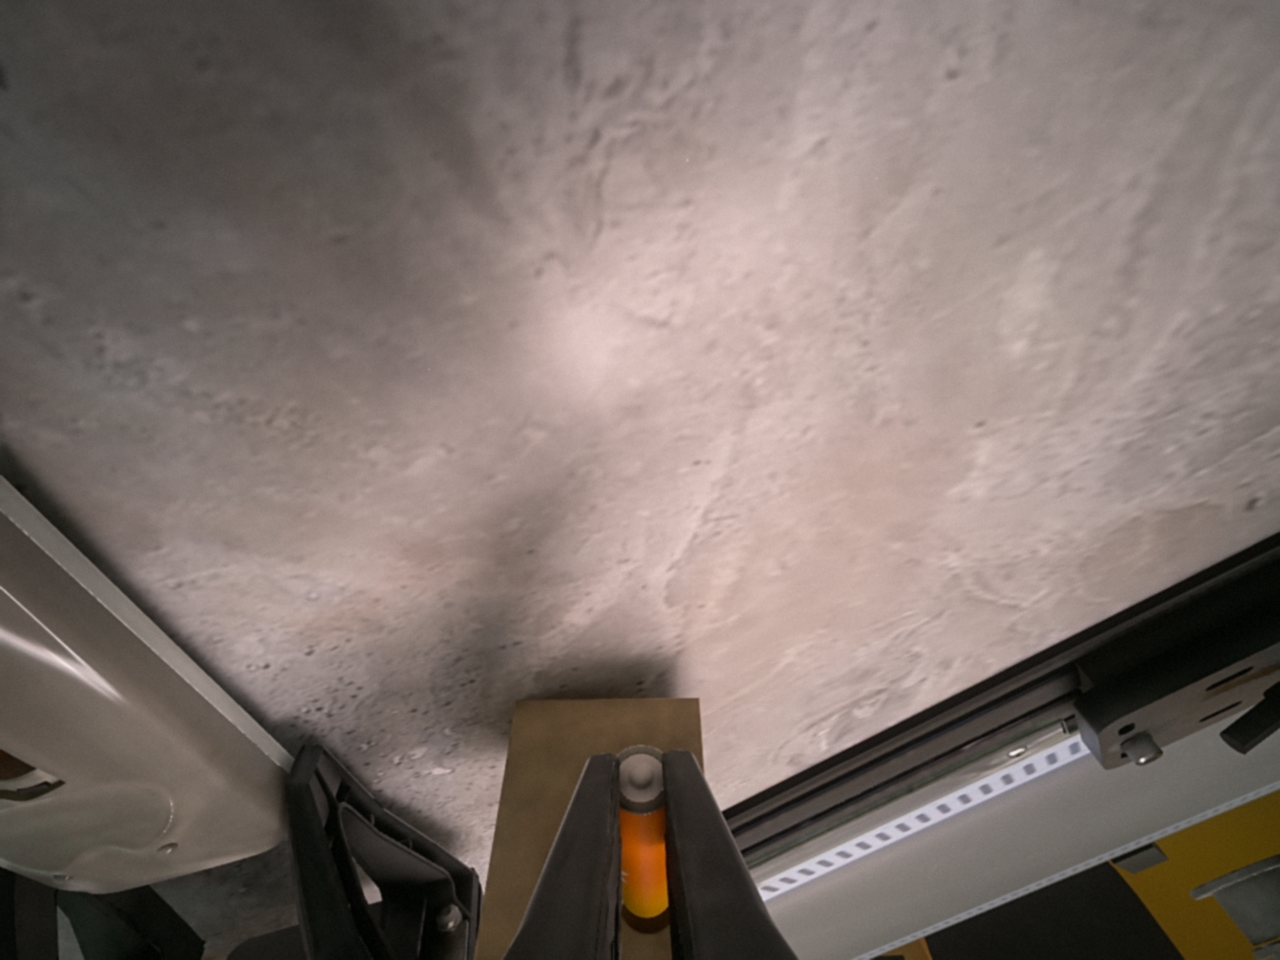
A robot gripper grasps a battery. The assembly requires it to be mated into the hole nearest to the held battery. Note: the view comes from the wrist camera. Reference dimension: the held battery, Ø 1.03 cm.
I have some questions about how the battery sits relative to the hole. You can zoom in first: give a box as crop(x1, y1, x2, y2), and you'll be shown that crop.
crop(570, 770, 760, 960)
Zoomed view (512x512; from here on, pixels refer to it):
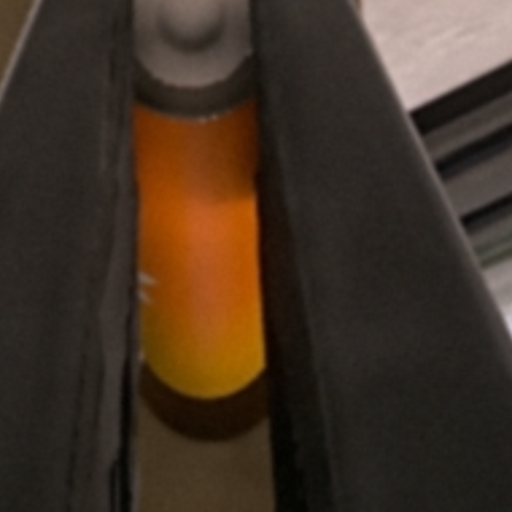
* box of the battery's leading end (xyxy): [134, 237, 279, 402]
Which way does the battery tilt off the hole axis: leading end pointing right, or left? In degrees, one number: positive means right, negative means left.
-1
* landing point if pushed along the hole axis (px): (208, 334)
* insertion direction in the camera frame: [0.04, 0.73, 0.68]
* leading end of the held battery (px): (207, 316)
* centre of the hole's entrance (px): (210, 342)
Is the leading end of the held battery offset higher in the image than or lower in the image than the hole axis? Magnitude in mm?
higher, 0.5 mm
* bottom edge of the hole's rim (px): (211, 442)
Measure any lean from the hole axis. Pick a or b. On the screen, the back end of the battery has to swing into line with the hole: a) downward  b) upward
a
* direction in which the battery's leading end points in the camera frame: [0.03, 0.78, 0.62]
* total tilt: 4 degrees
